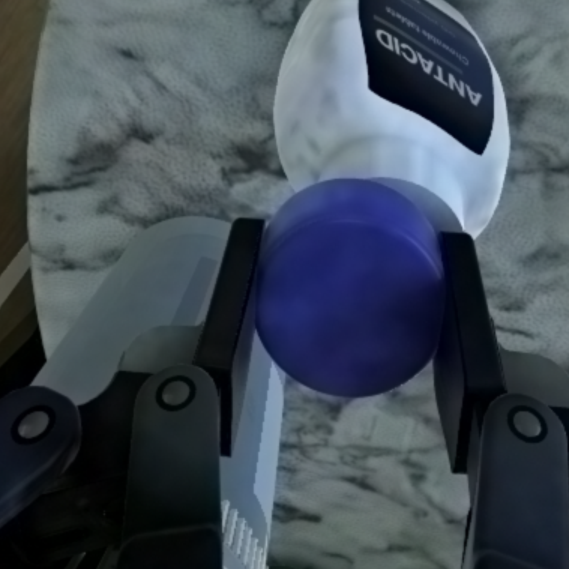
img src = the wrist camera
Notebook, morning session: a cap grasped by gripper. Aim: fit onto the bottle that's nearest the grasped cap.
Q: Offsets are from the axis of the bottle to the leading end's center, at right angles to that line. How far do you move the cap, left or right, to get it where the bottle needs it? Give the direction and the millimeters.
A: 7.2 mm right
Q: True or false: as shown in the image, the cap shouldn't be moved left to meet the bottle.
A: True
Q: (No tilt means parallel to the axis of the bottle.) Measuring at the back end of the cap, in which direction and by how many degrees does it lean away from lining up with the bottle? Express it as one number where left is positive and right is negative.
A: -3°
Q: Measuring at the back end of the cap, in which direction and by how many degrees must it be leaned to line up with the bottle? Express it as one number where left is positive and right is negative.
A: +3°
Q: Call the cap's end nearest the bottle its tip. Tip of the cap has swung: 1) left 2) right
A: 1
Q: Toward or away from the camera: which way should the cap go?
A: Toward the camera
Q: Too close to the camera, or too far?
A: Too far.
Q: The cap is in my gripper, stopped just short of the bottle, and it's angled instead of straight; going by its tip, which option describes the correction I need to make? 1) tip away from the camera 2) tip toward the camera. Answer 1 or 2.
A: 2
